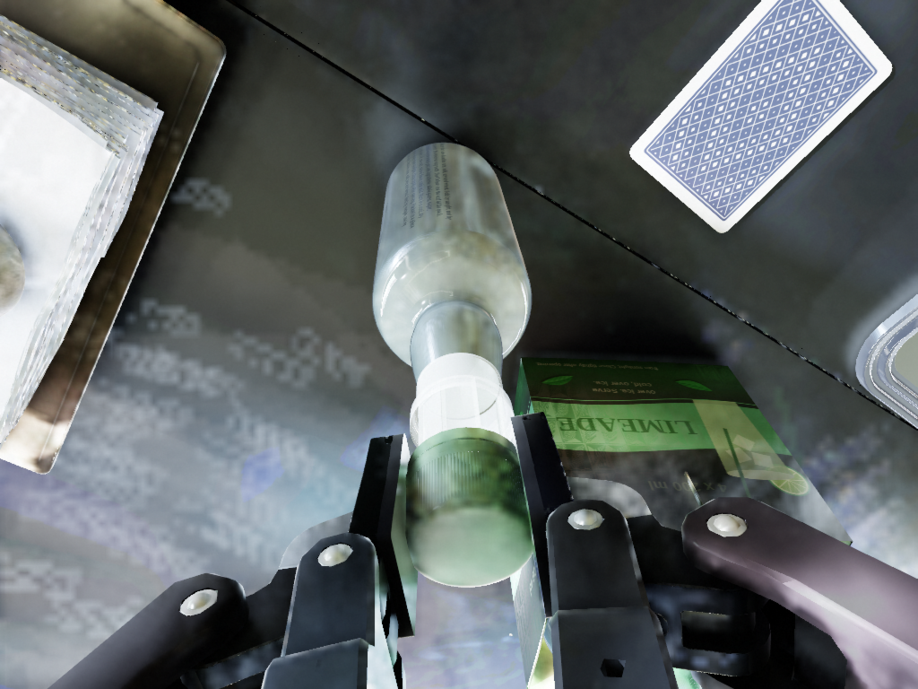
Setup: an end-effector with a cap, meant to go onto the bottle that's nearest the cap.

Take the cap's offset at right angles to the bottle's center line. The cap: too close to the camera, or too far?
Too far

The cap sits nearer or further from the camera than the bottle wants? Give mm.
Further, 1.8 mm.

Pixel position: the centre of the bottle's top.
(465, 460)

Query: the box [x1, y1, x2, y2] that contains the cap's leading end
[407, 426, 523, 511]

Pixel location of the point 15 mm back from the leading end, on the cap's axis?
(469, 526)

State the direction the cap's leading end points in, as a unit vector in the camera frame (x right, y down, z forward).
[-0.04, -0.54, 0.84]

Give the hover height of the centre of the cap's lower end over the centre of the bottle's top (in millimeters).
1.4 mm

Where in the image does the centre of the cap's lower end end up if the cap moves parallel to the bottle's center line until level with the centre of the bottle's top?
(465, 466)

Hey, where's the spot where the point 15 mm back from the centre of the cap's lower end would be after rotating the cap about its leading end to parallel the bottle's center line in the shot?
(470, 527)
